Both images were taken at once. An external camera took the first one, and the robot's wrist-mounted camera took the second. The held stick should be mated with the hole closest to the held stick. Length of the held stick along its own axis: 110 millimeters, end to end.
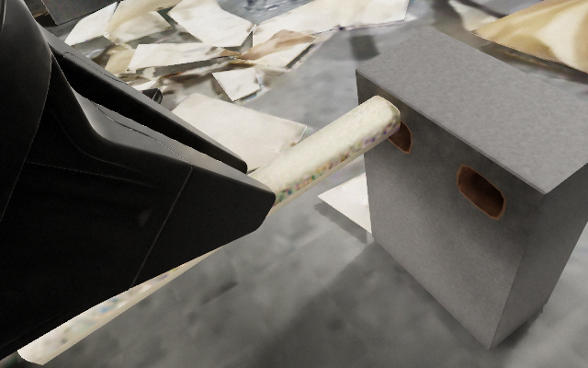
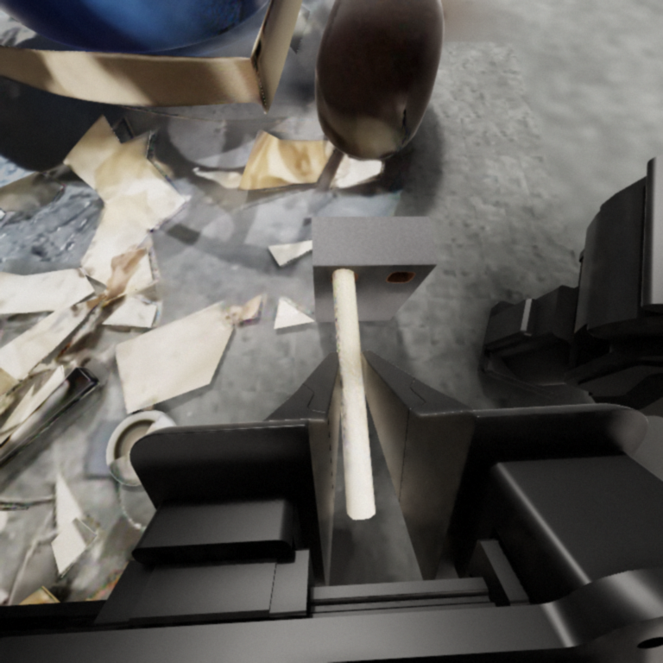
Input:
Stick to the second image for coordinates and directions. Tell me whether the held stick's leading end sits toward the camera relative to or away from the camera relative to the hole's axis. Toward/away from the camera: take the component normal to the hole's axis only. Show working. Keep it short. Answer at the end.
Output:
The second image: leading end at [342, 272], hole at [344, 278]
The first image: leading end at [390, 110], hole at [394, 130]
Let g be the gap along the axis, d the offset away from the second image's camera, and s the offset to the right in the second image
s ≈ -0.5 mm
In the second image it looks -3.2 mm out along the axis: 0.88 g + 0.48 d = -3.2
In the first image it looks -5.3 mm across the axis (down is positive): 0.72 d + 0.69 s = -5.3
Solving: g = 0.1 mm, d = -6.9 mm
So: Toward

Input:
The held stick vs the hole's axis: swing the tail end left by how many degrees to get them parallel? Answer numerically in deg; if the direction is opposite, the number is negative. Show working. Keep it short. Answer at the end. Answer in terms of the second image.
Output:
Leading end at [342, 272]
50 mm back along its center line: [349, 366]
If it were straight, that would be at [348, 366]
The difference has a component of 1.1 px right
At about 2.12 px/mm, that's 1.1 / 2.12 = 0.5 mm
Its tail end leans asin(0.5 / 50) = 1° that way, so its leading end points left
So: 1

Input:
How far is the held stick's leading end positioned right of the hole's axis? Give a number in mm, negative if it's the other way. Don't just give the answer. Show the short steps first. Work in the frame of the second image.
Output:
Leading end at [342, 272], hole at [344, 278]
Gap along the axis ≈ 0.1 mm
Pushed straight in, it lands at [342, 272]
Its miss has a component of 1.0 px left
Scale that way ≈ 1.84 px/mm
Offset = 1.0 / 1.84 = 0.5 mm
So: -0.5
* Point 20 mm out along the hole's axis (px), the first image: [340, 164]
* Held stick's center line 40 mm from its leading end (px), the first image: [276, 183]
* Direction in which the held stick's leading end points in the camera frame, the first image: [0.81, -0.53, 0.25]
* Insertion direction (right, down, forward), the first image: [0.82, -0.52, 0.25]
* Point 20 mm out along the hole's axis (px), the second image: [346, 311]
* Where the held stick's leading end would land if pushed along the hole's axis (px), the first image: [390, 110]

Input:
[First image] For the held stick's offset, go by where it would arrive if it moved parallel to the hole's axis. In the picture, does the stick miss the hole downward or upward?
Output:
It misses upward in the picture.

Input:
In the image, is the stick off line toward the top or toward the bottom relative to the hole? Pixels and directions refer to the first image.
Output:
Toward the top
